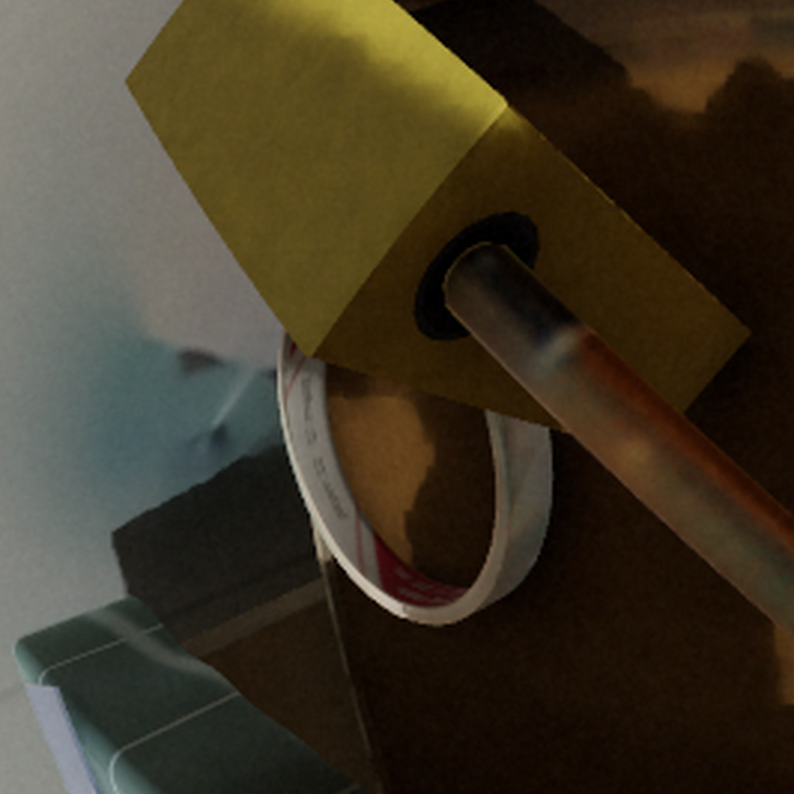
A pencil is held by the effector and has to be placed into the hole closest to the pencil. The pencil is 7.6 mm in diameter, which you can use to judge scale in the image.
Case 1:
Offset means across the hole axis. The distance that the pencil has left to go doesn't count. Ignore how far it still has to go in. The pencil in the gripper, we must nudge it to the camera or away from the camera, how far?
Away from the camera, 4.8 mm.

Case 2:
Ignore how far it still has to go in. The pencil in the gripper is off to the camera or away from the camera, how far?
To the camera, 4.8 mm.

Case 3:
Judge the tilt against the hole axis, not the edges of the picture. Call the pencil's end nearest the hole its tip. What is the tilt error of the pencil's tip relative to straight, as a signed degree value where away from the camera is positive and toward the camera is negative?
-8°

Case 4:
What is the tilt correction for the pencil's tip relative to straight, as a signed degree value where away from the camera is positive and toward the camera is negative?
+8°

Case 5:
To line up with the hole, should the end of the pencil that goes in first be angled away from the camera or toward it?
away
